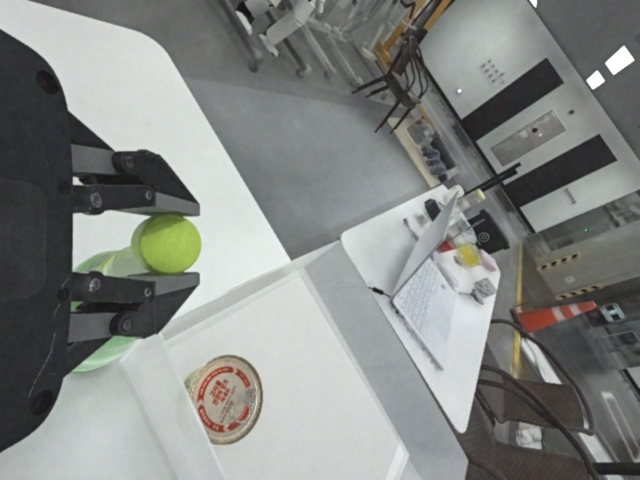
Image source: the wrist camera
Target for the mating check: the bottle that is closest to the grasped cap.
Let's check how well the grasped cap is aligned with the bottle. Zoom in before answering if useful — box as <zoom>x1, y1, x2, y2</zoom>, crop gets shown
<zoom>70, 160, 230, 320</zoom>
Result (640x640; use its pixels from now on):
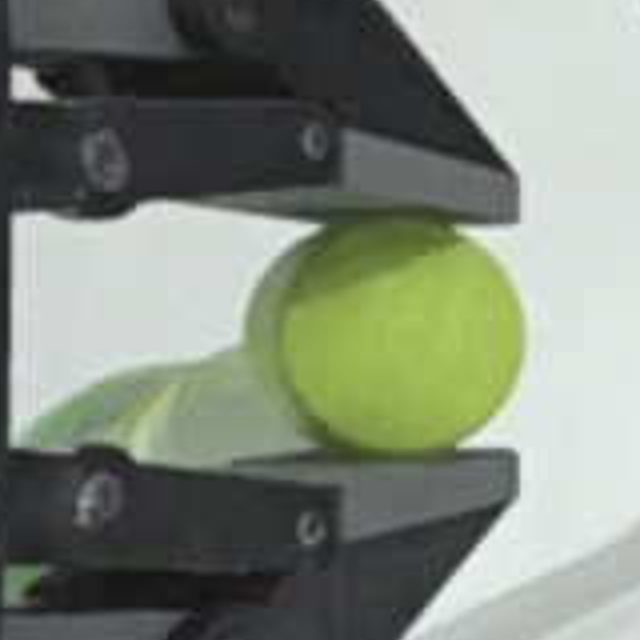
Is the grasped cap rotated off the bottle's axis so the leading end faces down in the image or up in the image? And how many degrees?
23° up
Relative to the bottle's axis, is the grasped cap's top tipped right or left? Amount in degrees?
11° right
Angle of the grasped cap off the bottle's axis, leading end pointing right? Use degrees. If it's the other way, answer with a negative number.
-11
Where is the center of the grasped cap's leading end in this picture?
[375, 337]
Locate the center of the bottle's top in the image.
[279, 424]
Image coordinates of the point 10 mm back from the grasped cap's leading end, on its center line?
[406, 337]
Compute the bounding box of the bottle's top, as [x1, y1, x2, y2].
[169, 340, 377, 511]
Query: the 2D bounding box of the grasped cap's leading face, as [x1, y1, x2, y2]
[242, 220, 490, 455]
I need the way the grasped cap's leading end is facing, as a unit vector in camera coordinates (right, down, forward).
[-0.74, 0.01, 0.68]
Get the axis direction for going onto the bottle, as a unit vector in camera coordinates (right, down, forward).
[-0.67, 0.45, 0.60]
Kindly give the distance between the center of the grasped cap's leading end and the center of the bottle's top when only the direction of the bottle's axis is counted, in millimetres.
26.8
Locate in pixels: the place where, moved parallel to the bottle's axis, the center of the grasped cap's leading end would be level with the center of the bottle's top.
[307, 421]
